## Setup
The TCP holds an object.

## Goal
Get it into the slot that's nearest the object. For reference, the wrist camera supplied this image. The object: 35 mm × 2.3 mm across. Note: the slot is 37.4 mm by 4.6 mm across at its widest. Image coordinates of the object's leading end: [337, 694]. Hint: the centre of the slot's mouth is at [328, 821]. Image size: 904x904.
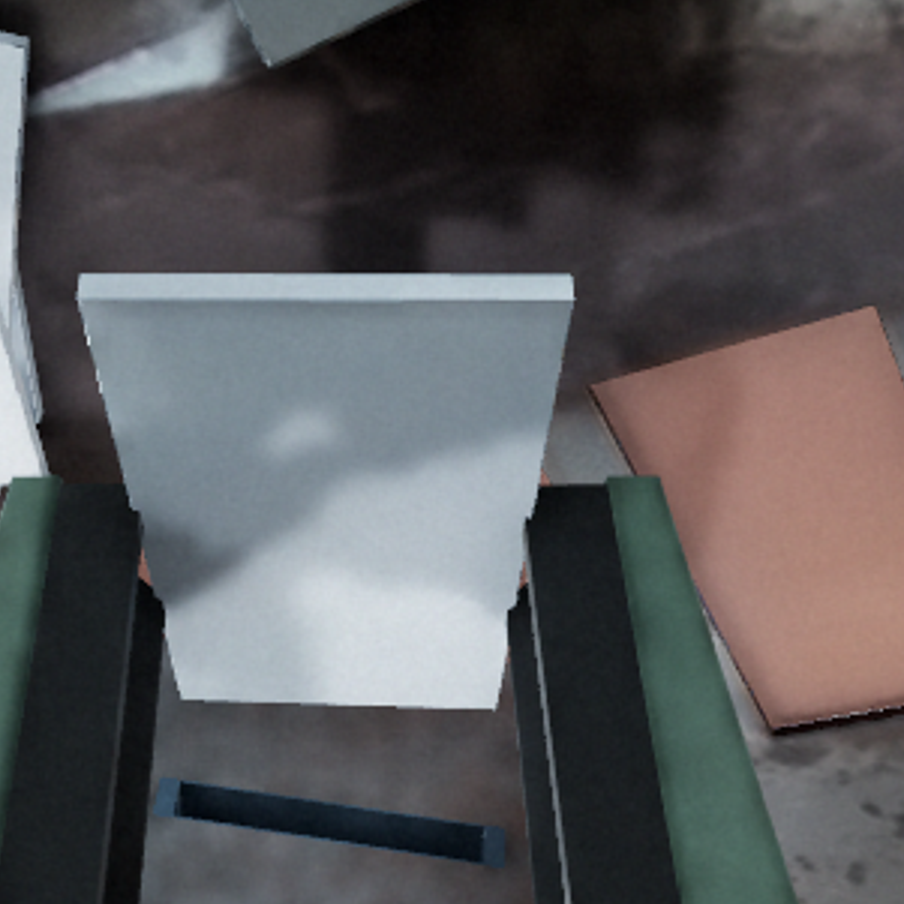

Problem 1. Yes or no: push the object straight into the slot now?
No. Tilt the object's rear end 2.4 degrees right and 14.7 degrees to the far side, pivoting on its leading end. Turn it 5.5 degrees clockwise, as seen from its rear end. Move the object 1.7 mm to the near side. Then guide it straight in.
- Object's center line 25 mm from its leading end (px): [333, 596]
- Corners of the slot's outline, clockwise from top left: [180, 781], [484, 827], [483, 863], [172, 815]
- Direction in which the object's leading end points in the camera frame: [0.07, 0.62, 0.78]
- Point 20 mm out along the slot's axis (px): [335, 721]
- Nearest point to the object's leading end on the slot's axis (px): [336, 707]
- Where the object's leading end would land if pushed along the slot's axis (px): [329, 808]
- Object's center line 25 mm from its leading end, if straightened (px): [347, 543]
